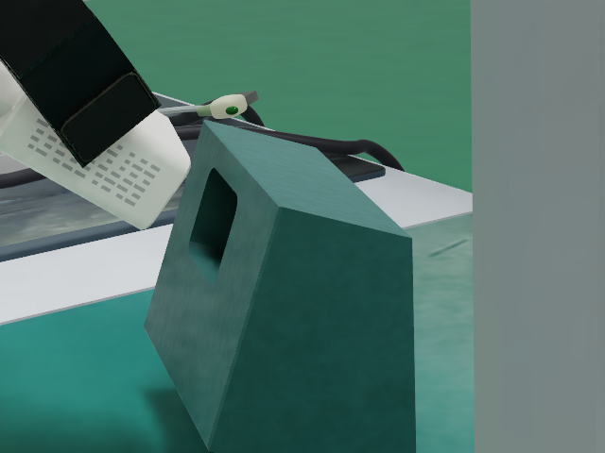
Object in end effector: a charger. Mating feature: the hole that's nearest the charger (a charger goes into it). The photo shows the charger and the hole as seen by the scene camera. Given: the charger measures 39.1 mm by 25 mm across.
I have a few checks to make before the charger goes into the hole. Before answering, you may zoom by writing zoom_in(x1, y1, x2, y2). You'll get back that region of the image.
zoom_in(0, 10, 370, 380)
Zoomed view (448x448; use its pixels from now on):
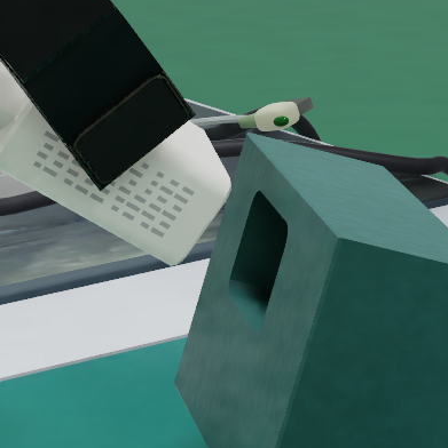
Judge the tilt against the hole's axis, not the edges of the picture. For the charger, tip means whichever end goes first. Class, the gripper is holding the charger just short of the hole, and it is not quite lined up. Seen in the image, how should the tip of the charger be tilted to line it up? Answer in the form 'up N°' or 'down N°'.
up 15°
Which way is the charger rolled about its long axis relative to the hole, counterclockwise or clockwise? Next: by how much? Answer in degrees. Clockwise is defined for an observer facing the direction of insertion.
Clockwise, 8 degrees
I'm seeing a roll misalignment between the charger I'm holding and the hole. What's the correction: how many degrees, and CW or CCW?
8° CCW
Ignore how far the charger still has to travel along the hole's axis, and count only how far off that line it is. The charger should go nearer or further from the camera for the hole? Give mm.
Further, 2.7 mm.
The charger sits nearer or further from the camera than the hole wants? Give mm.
Nearer, 2.7 mm.
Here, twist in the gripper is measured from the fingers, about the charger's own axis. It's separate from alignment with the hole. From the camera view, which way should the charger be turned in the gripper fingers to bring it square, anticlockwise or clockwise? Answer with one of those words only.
anticlockwise
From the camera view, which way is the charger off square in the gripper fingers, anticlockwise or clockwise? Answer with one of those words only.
clockwise
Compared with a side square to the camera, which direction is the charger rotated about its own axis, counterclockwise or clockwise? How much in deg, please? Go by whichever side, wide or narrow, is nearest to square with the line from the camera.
Clockwise, 14 degrees
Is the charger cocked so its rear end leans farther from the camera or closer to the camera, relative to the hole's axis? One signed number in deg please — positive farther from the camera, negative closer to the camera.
-10
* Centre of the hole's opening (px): (257, 260)
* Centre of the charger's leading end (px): (190, 198)
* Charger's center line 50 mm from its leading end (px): (13, 95)
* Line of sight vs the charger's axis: 68 degrees
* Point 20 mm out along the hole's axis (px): (177, 241)
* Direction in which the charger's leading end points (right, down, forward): [0.78, 0.46, 0.44]
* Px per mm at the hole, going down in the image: 4.2
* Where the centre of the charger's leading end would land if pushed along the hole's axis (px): (270, 217)
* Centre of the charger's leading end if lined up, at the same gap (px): (177, 241)
